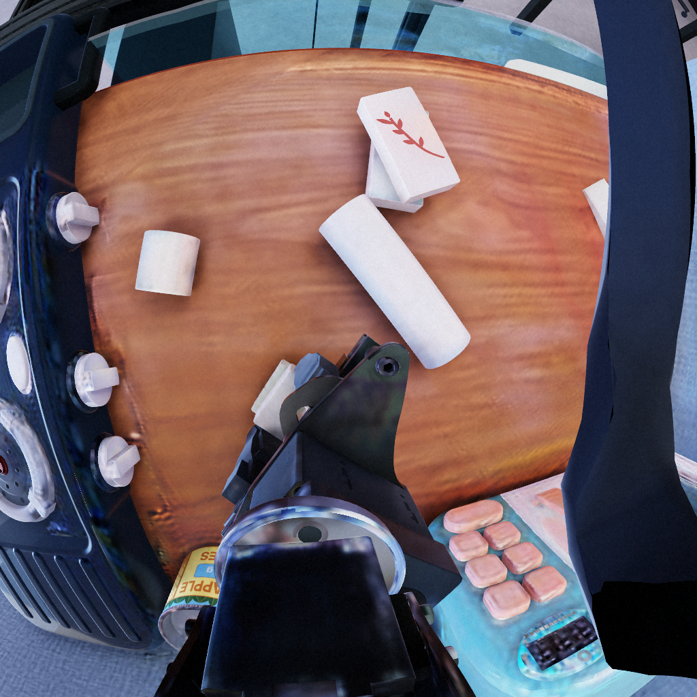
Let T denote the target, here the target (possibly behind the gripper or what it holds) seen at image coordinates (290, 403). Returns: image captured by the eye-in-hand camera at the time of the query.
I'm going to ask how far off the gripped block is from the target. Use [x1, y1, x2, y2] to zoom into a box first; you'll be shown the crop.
[220, 310, 380, 470]
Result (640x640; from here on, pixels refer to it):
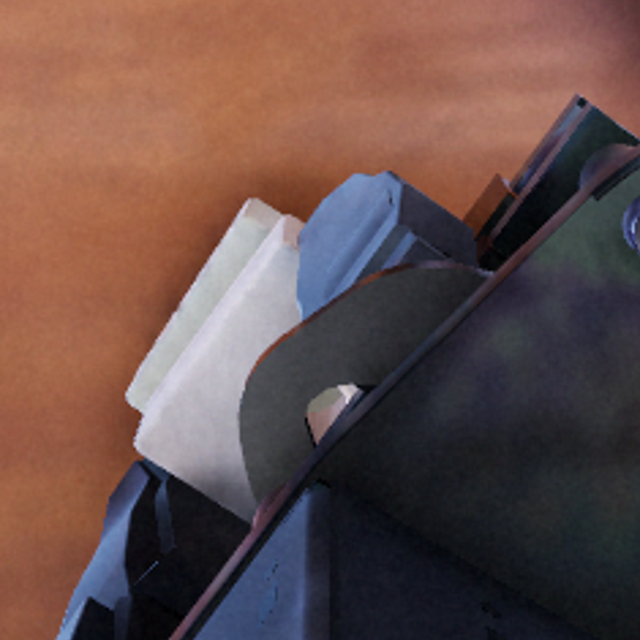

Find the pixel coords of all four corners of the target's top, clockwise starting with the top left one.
(243, 210), (445, 341), (318, 524), (119, 401)

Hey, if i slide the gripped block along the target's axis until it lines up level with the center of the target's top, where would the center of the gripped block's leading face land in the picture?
(311, 371)

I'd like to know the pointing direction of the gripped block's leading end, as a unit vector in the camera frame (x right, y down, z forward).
[-0.13, -0.18, 0.98]

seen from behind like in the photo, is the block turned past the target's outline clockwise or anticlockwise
clockwise

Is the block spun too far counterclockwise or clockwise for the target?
Clockwise

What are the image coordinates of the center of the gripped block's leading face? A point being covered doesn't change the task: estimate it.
(310, 375)

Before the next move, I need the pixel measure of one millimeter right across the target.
7.9

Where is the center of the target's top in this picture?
(280, 372)

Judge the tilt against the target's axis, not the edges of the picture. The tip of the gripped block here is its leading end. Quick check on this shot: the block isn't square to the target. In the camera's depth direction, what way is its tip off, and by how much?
Toward the camera, 3°

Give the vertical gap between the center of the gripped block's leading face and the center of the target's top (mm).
2

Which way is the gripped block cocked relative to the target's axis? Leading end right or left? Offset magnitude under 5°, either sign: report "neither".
neither

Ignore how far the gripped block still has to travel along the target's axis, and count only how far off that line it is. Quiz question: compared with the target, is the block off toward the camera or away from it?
Toward it

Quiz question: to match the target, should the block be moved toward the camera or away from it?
Away from it
